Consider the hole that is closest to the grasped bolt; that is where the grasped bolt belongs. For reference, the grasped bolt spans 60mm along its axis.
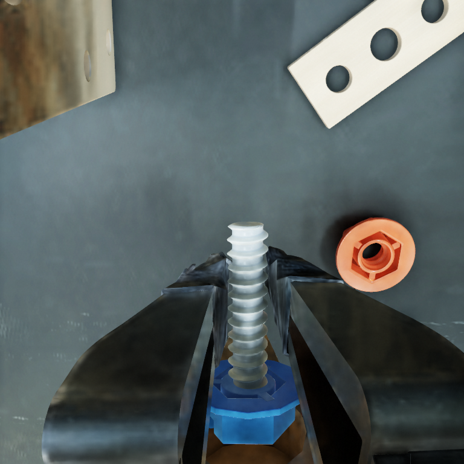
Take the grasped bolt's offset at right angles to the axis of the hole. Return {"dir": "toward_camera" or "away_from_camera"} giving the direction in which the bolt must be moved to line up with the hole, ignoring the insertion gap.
{"dir": "away_from_camera"}
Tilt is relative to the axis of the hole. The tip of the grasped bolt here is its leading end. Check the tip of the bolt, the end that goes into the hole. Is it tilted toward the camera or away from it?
Toward the camera
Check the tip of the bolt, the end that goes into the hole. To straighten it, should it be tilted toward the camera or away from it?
Away from it
